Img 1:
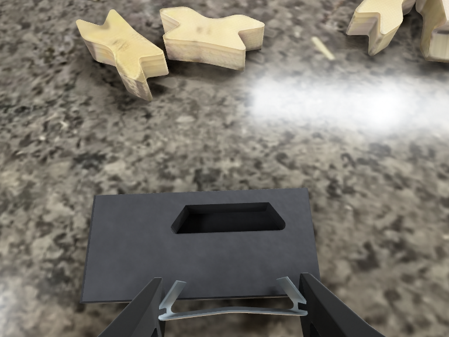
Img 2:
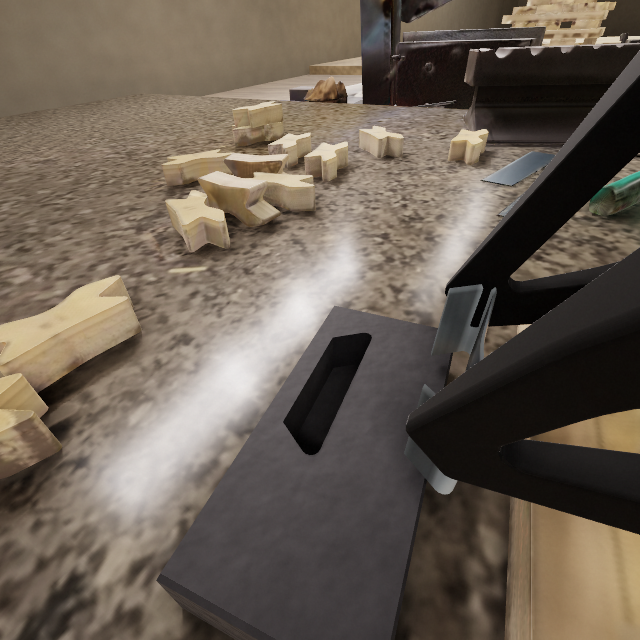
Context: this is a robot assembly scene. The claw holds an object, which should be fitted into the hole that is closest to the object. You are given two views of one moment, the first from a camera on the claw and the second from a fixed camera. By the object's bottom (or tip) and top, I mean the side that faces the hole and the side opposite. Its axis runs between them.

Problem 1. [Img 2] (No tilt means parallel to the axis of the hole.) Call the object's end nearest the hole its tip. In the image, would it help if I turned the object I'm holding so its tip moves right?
Yes

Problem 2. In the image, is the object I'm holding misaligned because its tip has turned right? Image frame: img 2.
No

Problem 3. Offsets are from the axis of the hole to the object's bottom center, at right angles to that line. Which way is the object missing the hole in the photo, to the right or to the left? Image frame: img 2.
It's missing it to the right.

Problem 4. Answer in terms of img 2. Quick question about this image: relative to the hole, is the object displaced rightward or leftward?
It's displaced rightward.

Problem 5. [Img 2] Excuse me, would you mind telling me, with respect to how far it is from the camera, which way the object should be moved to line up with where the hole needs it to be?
Farther from the camera
